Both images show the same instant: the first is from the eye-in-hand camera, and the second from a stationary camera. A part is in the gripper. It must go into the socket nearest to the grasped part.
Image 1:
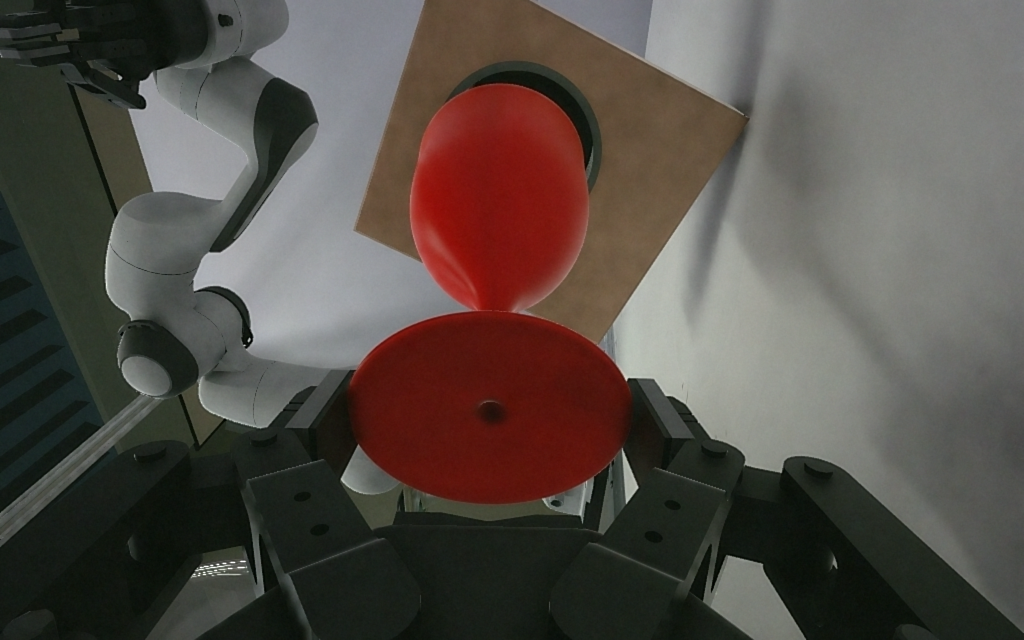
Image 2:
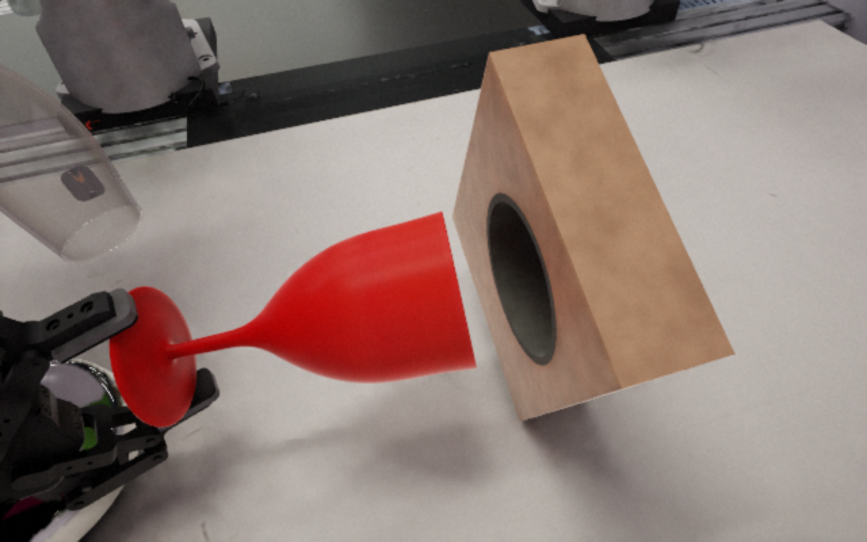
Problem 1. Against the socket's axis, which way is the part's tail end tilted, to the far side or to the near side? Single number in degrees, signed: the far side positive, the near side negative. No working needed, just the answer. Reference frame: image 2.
11

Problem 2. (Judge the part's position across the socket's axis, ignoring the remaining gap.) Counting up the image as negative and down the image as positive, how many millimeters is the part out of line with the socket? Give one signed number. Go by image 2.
-2.8 mm

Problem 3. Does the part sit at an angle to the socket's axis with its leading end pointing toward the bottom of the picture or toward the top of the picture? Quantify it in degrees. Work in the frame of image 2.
Down, 2 degrees

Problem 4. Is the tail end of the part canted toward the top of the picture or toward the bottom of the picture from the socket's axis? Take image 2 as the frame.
Up

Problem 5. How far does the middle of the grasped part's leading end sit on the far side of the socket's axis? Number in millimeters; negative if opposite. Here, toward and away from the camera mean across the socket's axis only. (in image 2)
-2.5

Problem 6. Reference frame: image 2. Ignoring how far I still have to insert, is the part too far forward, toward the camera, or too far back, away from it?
It's too far forward.
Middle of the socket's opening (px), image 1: [516, 154]
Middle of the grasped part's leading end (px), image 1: [501, 169]
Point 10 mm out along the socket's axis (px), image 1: [514, 158]
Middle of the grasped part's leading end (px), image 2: [459, 289]
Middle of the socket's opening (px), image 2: [517, 279]
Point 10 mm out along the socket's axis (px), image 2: [499, 284]
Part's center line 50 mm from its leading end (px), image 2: [367, 309]
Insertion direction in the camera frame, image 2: [0.96, -0.24, 0.15]
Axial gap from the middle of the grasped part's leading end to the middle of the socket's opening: 32.1 mm
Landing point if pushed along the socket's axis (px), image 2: [517, 274]
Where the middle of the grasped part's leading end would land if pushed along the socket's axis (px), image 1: [509, 154]

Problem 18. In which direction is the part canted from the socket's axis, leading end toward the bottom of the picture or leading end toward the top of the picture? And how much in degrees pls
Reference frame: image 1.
Up, 9 degrees

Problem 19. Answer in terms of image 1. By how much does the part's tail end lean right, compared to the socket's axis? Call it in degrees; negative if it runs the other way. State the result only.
7
